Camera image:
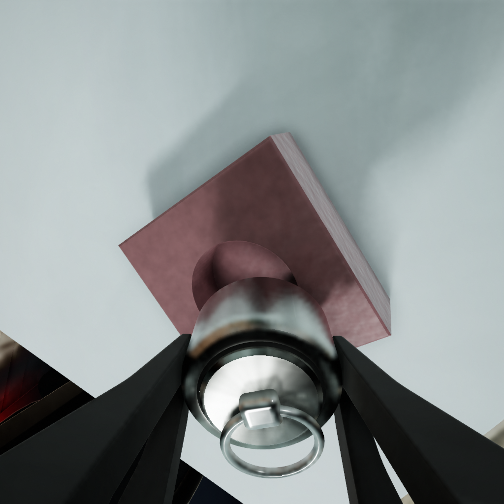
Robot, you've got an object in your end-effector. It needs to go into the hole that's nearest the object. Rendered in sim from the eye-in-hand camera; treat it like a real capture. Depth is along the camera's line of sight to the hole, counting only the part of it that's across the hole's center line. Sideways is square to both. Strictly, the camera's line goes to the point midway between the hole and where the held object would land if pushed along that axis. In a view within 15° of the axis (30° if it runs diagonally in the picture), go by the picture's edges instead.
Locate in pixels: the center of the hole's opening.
(243, 295)

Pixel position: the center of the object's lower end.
(261, 336)

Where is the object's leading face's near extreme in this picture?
(295, 283)

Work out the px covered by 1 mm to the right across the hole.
2.5

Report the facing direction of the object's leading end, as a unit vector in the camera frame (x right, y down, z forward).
[0.03, -0.36, 0.93]

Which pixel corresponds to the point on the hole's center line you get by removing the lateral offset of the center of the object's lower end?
(222, 321)

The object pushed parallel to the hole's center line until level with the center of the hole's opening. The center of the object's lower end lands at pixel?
(277, 307)

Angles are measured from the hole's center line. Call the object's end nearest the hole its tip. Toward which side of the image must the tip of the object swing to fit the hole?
Right

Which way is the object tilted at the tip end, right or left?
Left

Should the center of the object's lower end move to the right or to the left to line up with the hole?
Left

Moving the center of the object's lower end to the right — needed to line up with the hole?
No
